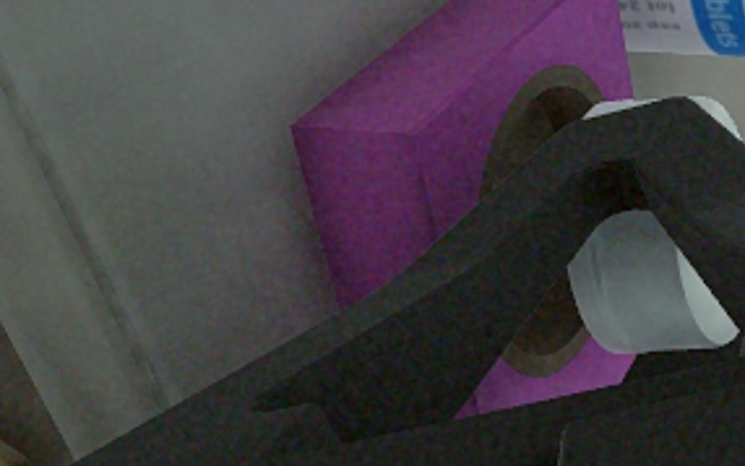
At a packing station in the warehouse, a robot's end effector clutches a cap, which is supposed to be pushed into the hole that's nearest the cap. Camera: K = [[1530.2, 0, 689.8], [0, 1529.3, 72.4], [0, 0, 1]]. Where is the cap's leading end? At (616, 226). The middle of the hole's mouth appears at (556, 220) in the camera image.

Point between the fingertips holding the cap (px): (671, 232)
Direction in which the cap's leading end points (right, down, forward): [-0.94, 0.09, 0.34]
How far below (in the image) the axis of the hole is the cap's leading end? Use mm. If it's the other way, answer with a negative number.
0
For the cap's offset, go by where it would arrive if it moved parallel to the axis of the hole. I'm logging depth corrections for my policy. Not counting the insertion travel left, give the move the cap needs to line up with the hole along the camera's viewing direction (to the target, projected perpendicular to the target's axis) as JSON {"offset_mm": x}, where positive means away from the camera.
{"offset_mm": 2}
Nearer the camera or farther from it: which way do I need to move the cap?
Farther from it.
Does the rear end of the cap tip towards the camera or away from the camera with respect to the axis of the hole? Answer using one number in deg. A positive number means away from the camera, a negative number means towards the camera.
2
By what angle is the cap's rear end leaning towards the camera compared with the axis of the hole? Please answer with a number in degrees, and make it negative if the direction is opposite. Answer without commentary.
-2
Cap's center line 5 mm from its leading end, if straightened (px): (657, 230)
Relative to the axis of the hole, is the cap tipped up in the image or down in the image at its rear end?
Up
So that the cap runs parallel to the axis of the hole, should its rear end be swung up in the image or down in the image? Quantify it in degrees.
Down, 8°
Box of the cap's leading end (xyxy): [562, 103, 662, 353]
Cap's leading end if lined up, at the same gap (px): (624, 226)
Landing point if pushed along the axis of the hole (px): (547, 220)
